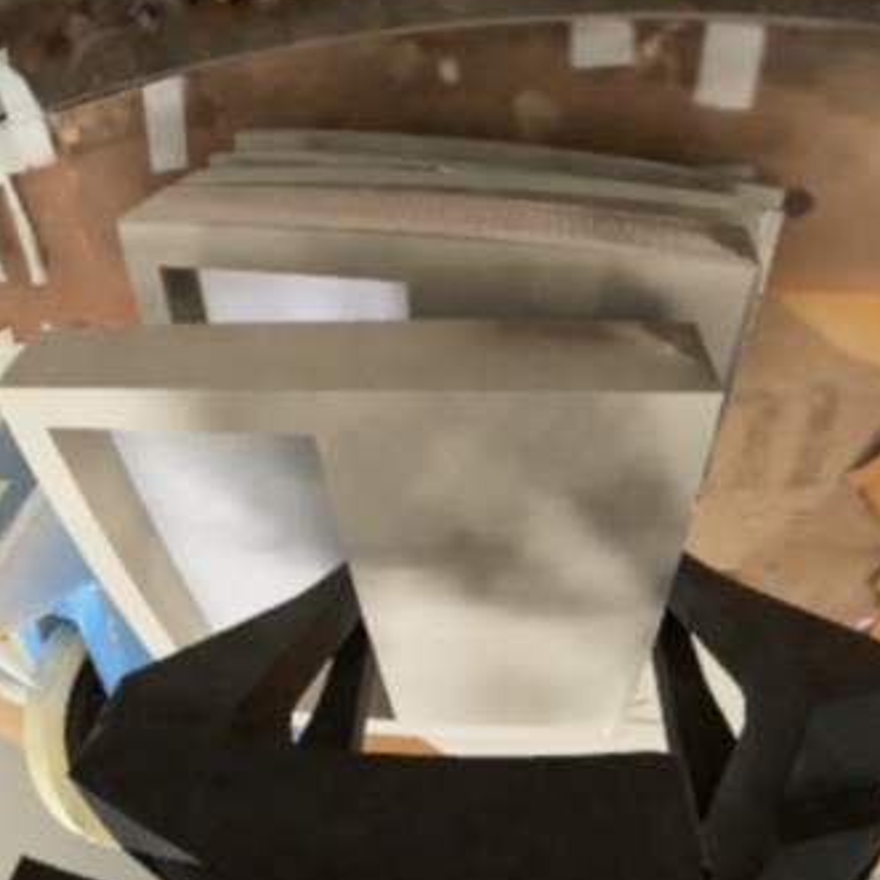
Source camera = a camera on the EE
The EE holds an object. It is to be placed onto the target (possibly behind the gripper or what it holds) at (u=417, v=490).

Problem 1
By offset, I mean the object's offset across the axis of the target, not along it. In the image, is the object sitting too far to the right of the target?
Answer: No

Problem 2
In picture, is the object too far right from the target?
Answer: No

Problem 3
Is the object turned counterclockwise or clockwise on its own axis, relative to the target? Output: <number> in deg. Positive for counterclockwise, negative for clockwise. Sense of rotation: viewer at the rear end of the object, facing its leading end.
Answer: +2

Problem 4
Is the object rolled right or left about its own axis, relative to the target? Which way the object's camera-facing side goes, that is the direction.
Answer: Left

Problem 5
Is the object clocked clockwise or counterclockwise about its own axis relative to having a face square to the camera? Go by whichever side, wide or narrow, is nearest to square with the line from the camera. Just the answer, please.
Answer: Counterclockwise

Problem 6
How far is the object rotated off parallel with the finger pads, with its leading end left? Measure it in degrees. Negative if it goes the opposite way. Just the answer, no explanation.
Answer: -1

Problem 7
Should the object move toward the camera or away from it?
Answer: toward

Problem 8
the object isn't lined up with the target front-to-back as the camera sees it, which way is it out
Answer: back, away from the camera

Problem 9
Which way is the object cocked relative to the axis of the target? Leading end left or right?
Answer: Left

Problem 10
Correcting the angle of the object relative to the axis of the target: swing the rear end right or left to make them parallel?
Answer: Left

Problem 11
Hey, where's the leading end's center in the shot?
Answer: (373, 550)

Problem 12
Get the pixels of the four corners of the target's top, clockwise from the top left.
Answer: (114, 219), (767, 269), (641, 663), (237, 598)

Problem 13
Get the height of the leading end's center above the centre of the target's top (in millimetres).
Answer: 10

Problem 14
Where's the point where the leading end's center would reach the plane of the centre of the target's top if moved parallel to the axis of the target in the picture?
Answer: (384, 519)
